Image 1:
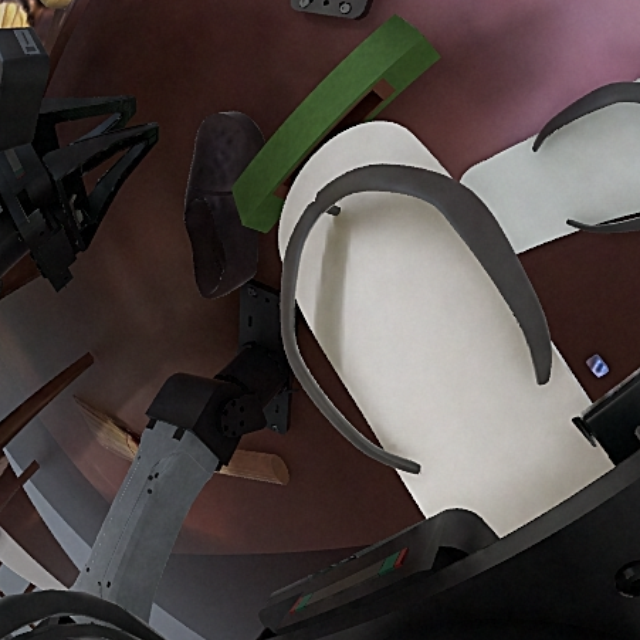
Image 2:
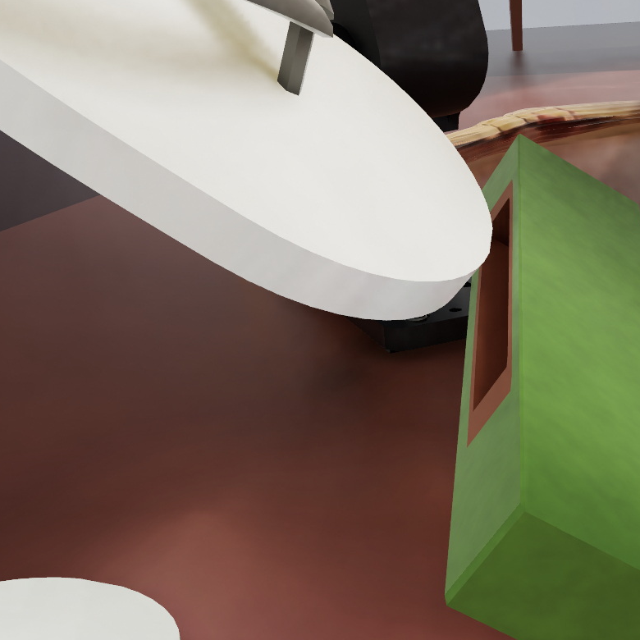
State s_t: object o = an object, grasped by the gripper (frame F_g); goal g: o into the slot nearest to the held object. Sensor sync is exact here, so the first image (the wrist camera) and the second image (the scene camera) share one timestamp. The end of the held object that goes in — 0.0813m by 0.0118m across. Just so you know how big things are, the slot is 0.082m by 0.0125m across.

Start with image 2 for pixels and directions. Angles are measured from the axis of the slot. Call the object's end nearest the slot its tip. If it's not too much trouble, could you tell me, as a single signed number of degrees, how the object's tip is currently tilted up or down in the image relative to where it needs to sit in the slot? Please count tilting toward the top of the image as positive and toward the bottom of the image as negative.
-3°
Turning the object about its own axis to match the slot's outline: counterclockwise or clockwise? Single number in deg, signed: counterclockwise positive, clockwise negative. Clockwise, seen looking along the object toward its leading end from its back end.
4
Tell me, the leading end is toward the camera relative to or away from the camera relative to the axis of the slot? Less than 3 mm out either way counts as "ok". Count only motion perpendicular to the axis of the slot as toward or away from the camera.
away
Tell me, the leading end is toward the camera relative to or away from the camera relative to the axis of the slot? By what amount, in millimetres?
8.3 mm away
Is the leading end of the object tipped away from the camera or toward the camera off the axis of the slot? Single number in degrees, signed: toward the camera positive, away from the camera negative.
-3
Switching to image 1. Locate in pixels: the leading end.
[322, 156]
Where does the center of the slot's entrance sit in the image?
[331, 141]
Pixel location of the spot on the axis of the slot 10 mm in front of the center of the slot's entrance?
[336, 150]
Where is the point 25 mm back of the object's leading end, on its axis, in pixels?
[334, 177]
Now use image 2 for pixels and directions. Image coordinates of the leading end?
[477, 254]
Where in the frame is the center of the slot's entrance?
[493, 288]
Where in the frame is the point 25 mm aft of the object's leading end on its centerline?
[385, 195]
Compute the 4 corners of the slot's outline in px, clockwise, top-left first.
[509, 196], [507, 365], [471, 413], [483, 234]
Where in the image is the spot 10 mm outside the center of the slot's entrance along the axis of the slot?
[454, 266]
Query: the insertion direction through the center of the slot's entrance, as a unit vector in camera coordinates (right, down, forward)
[0.86, 0.47, 0.19]
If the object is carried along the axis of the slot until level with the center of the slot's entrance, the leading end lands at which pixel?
[496, 265]
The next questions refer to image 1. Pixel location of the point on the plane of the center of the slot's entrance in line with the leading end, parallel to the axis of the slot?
[319, 151]
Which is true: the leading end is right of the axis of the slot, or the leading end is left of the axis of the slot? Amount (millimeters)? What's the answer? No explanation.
9.3 mm left
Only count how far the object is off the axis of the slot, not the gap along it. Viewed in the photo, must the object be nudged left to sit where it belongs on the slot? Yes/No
No
